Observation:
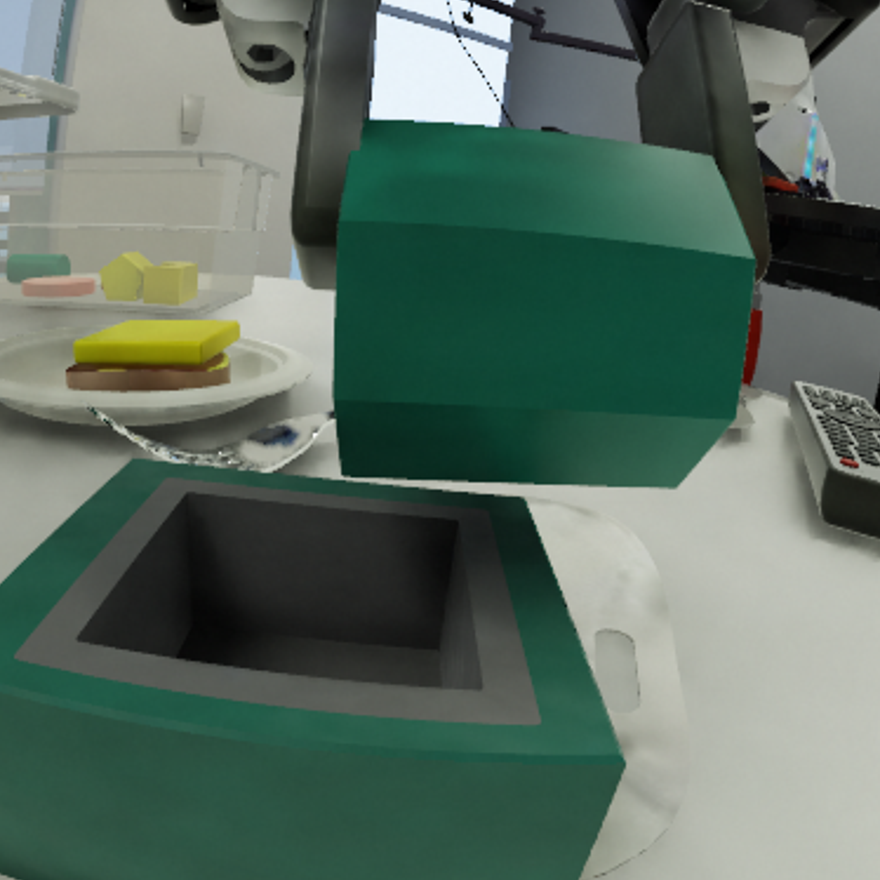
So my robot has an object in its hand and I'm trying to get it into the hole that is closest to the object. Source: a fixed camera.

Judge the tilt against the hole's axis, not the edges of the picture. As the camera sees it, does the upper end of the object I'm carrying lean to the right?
No
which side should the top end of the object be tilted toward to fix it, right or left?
right
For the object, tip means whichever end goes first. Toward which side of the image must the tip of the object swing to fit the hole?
Left
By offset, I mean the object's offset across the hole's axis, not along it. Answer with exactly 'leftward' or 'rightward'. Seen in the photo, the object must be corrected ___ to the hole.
leftward
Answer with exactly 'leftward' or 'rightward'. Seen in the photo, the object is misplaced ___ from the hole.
rightward
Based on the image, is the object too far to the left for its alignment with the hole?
No
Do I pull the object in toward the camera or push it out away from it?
Pull it in toward the camera, 9.3 mm.
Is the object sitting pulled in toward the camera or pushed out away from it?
Pushed out away from the camera, 9.3 mm.
